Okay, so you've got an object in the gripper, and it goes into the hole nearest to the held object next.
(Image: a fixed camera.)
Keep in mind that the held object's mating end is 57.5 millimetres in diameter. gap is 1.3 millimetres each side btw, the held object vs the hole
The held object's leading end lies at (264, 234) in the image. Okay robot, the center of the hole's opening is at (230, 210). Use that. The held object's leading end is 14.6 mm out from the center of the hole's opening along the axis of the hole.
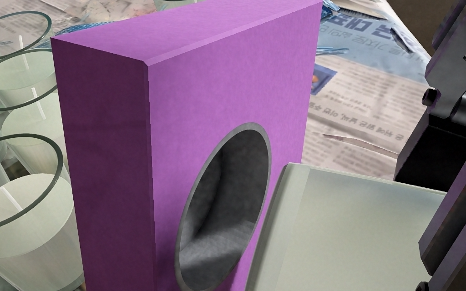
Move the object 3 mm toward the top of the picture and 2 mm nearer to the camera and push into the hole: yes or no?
No. Tilt the object's tail end 4° toward the bottom of the picture and 15° nearer to the camera, pivoting on its leading end. Then make that move, and push it straight in.
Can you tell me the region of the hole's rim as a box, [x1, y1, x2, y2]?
[179, 129, 268, 290]
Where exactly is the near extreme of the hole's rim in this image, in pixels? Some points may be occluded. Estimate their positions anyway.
(193, 194)
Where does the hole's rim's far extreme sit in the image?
(256, 221)
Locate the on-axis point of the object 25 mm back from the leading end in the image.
(335, 256)
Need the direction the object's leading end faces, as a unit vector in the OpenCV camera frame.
[-0.94, -0.27, 0.18]
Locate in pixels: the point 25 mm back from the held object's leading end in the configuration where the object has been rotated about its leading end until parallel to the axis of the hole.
(333, 262)
